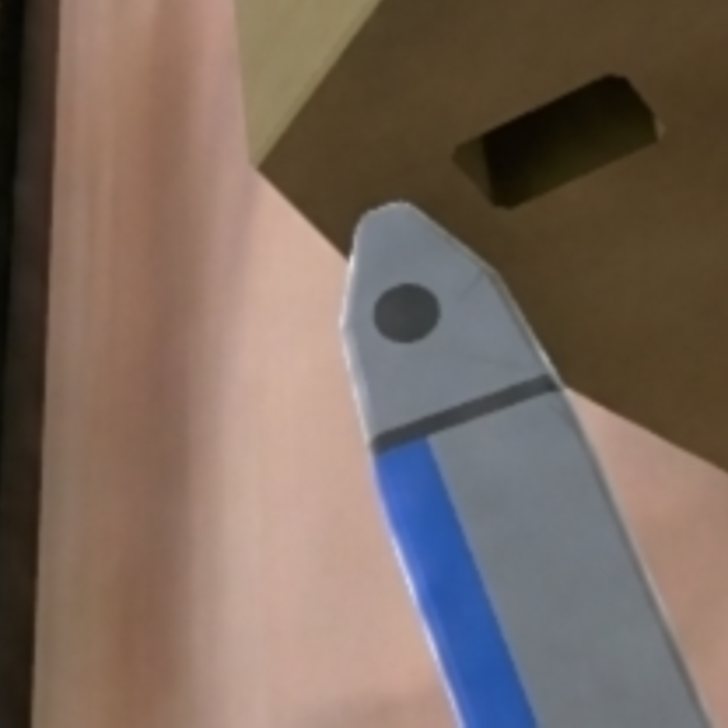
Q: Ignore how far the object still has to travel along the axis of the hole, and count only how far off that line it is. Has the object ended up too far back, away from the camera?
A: No
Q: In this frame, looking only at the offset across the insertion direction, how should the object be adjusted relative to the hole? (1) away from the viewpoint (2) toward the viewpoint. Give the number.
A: 1
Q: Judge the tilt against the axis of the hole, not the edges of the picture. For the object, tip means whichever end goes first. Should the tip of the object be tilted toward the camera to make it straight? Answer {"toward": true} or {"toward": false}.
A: {"toward": false}
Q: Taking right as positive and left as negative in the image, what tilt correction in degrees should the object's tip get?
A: 11°
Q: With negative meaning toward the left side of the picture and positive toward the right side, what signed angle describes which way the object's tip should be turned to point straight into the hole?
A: +11°
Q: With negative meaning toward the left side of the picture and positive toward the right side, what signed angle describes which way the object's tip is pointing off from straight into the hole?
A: -11°
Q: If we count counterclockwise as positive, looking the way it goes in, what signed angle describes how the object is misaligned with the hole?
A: -21°
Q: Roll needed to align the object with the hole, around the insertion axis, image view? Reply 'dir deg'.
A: ccw 21
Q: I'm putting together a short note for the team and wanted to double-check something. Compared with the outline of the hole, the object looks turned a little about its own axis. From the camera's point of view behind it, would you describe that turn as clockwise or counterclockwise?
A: Clockwise
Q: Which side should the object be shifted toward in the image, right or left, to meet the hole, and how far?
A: Right, 11.7 mm
